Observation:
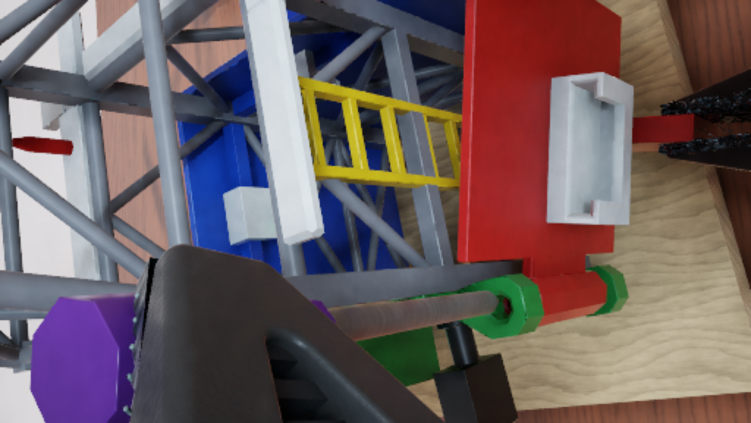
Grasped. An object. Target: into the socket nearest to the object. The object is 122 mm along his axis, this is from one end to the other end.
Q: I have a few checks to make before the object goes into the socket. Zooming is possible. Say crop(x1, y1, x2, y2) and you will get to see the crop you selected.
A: crop(390, 220, 540, 370)
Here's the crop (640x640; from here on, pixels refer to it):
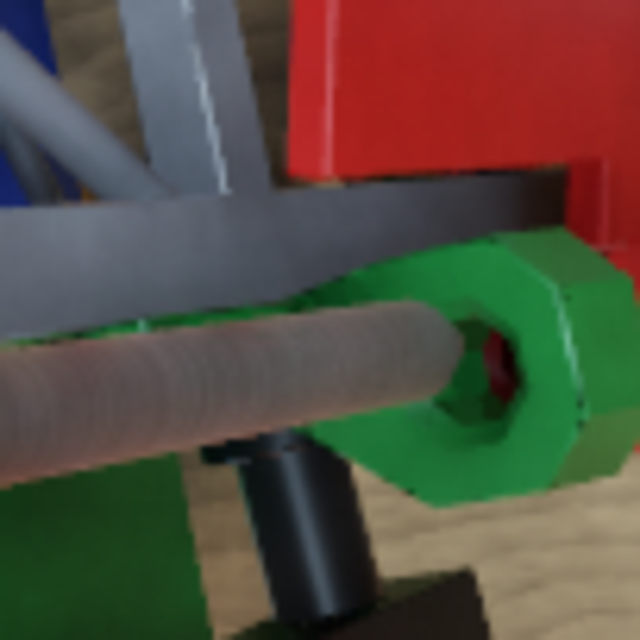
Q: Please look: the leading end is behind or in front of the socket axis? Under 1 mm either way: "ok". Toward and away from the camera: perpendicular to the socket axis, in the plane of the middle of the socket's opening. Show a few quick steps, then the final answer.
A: Leading end at (447, 344), socket at (460, 373)
Gap along the axis ≈ 3.6 mm
Pushed straight in, it lands at (477, 339)
Its miss has a component of 22.9 px toward the viewer
Scale that way ≈ 13.91 px/mm
Offset = 22.9 / 13.91 = 1.6 mm
So: in front
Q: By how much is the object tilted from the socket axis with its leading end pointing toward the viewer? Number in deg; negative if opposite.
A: -10
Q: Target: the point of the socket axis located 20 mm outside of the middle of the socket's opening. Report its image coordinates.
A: (280, 404)
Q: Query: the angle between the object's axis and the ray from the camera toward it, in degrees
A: 22
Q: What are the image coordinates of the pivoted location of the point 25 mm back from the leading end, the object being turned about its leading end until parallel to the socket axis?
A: (211, 381)
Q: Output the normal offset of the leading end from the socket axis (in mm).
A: 2.5
